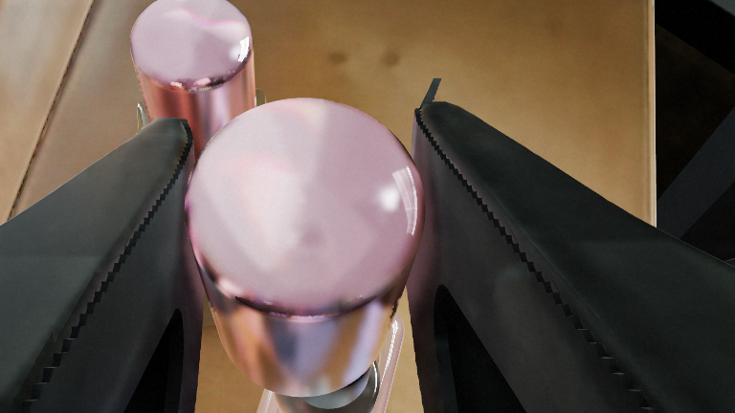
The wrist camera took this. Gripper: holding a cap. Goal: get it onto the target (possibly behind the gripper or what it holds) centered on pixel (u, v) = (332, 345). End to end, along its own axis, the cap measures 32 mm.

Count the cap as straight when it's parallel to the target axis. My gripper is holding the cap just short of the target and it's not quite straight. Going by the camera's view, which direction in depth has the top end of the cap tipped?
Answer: Toward the camera
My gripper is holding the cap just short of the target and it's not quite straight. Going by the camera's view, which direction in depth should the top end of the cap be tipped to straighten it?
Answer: Away from the camera
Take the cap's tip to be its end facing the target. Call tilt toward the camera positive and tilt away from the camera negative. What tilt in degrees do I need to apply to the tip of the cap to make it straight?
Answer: +4°
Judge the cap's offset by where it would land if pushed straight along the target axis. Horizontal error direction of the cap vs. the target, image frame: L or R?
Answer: L
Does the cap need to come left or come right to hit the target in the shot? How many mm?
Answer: Right, 3.7 mm
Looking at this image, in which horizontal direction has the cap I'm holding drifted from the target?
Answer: To the left.
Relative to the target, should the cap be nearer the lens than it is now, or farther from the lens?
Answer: Farther
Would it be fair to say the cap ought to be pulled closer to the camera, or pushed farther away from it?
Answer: pushed
